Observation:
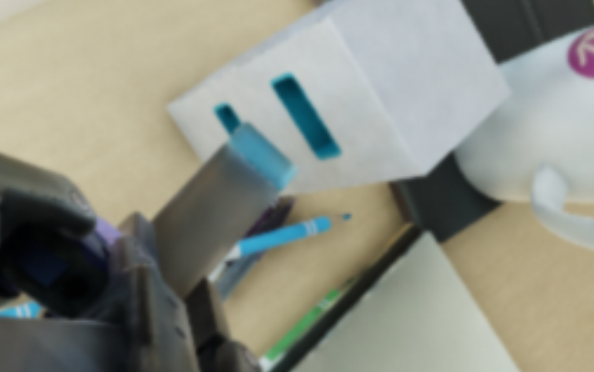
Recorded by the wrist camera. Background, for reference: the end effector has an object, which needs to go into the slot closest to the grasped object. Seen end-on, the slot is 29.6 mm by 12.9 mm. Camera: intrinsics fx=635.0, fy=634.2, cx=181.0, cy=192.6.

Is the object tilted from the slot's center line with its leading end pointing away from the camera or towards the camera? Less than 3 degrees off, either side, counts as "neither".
neither
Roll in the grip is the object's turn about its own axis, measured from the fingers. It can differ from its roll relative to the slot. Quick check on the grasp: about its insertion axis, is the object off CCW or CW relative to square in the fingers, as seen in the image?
CCW
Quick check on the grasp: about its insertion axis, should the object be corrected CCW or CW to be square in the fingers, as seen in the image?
CW
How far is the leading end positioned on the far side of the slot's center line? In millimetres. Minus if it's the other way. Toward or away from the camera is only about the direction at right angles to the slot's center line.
0.5
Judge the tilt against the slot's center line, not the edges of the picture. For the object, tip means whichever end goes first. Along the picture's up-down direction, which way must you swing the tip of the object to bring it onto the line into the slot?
Downward
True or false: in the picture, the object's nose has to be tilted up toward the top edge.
False
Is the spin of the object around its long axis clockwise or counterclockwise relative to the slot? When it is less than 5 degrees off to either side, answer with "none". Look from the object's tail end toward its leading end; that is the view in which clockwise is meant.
Counterclockwise
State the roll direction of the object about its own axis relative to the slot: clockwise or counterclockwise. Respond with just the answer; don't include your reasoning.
Counterclockwise
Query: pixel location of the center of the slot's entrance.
[305, 117]
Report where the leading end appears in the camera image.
[270, 147]
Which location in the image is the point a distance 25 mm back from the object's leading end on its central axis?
[223, 199]
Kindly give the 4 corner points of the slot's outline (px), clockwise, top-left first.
[271, 84], [292, 75], [340, 151], [317, 157]
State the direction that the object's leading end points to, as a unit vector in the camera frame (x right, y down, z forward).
[0.64, -0.68, 0.37]
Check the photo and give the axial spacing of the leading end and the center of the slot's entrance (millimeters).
16.9
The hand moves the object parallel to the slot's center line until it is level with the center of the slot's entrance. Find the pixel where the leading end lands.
[305, 119]
